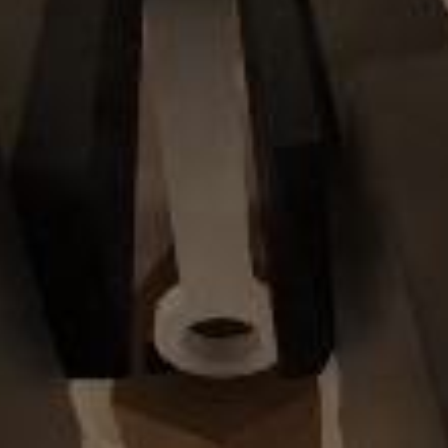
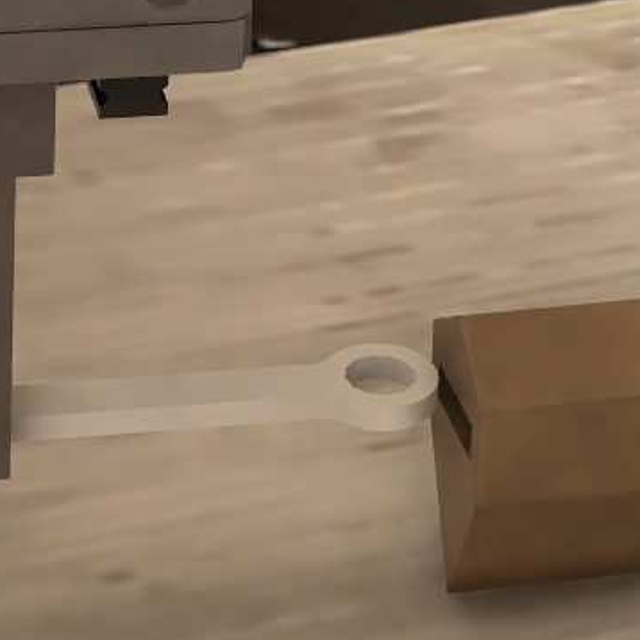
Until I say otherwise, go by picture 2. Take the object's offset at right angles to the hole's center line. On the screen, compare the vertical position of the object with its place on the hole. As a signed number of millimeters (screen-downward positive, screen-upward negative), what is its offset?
-3.9 mm

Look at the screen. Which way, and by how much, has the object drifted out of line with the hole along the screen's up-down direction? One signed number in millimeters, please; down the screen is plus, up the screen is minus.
-3.9 mm
